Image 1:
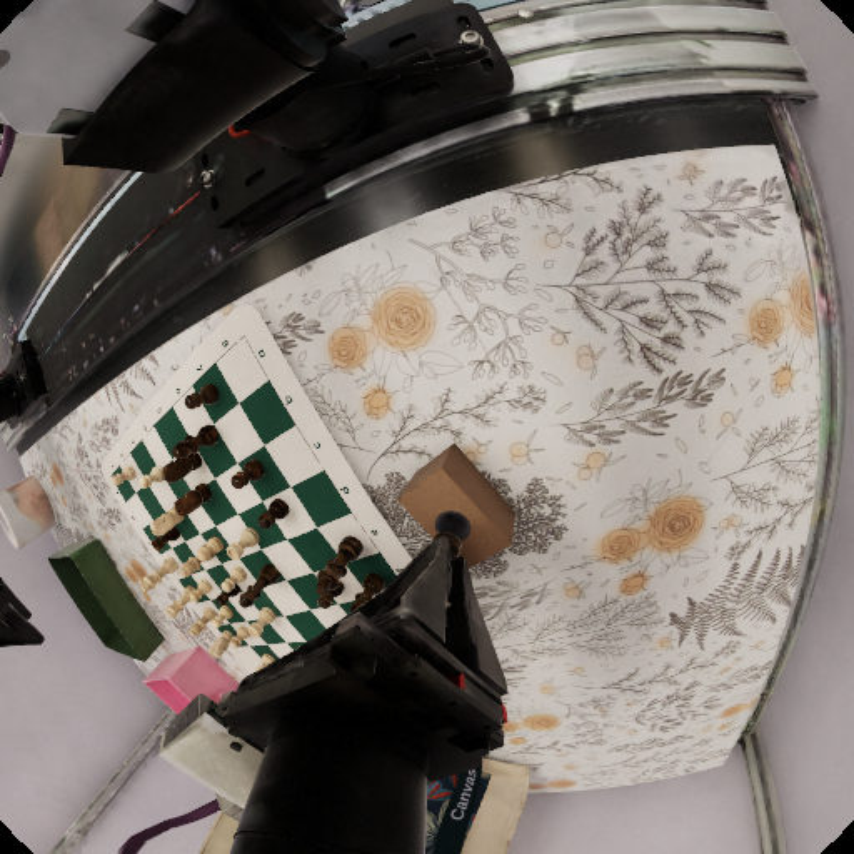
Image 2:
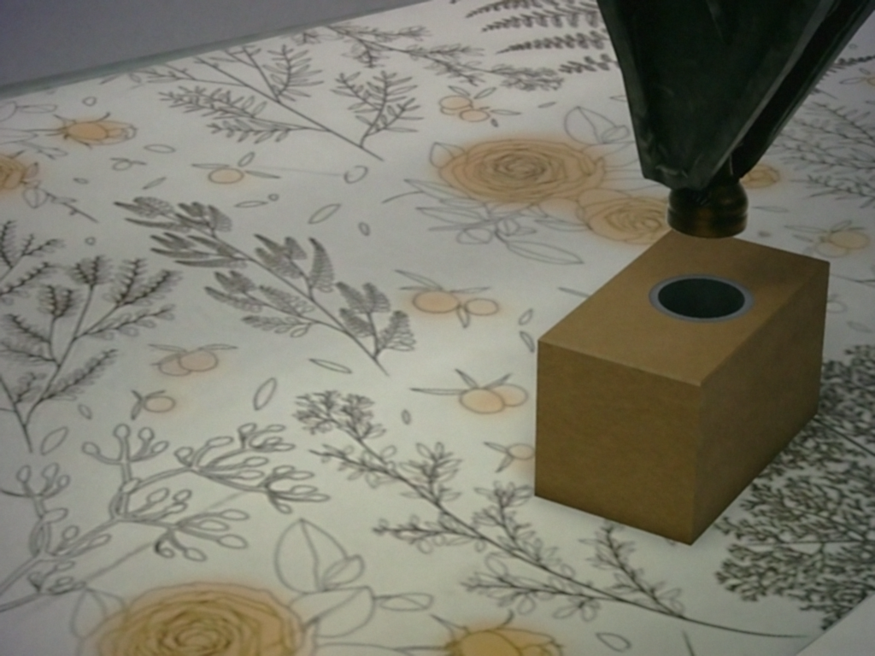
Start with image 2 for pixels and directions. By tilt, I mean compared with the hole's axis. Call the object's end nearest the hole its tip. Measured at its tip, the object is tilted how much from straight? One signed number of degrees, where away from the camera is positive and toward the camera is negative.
-3°
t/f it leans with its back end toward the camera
false
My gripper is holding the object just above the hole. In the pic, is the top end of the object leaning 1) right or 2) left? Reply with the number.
1
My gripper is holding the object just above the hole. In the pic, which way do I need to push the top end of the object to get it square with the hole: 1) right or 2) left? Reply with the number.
2
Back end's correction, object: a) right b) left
b
